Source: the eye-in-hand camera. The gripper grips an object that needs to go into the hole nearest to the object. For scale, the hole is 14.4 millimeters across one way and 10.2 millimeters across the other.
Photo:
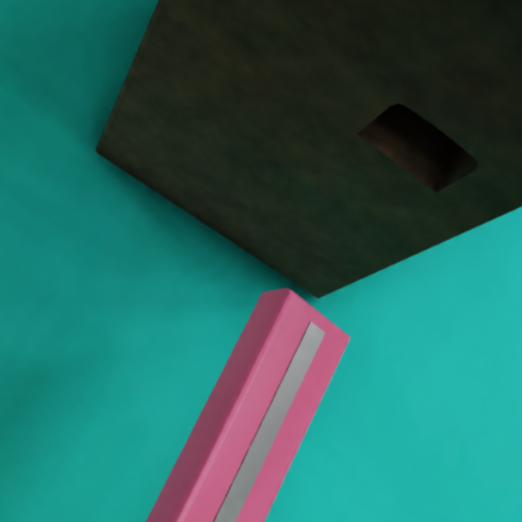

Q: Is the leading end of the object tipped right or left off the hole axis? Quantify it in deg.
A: 0°

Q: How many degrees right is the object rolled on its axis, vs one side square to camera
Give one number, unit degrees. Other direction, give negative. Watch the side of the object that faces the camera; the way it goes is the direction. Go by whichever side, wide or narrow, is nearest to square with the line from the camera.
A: 31

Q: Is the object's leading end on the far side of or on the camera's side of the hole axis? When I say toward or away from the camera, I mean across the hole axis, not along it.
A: camera's side

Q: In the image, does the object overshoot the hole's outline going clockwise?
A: Yes.

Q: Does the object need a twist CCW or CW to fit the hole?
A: It needs a 12° twist CCW.

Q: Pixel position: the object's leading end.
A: (308, 314)

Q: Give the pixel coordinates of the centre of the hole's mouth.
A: (418, 148)

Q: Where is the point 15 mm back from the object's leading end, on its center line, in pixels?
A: (253, 426)

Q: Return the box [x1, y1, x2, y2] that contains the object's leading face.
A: [262, 286, 354, 338]

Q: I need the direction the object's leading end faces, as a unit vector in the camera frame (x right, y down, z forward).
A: [0.44, -0.87, 0.24]

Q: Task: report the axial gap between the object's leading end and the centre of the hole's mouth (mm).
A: 30

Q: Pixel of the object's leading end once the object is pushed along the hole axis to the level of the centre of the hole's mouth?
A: (405, 117)
